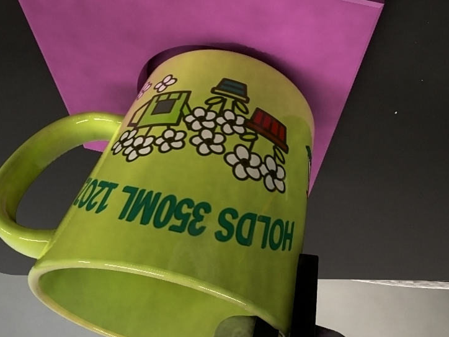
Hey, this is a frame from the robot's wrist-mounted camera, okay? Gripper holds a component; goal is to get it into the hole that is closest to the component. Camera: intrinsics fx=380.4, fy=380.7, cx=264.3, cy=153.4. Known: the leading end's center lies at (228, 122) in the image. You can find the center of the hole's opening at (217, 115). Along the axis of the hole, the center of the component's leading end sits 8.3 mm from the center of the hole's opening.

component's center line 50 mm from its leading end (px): (200, 207)
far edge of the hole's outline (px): (202, 158)
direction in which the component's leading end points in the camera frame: [0.17, -0.74, 0.65]
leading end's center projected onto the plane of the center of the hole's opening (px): (232, 110)
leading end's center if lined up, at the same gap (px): (213, 126)
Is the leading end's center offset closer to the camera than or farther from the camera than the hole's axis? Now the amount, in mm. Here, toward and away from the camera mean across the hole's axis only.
closer, 7.8 mm
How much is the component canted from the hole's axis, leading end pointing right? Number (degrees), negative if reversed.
-1
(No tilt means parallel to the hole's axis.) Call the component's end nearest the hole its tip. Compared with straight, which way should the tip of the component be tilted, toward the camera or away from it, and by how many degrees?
Toward the camera, 3°
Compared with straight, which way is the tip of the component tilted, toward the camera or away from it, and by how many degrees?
Away from the camera, 3°
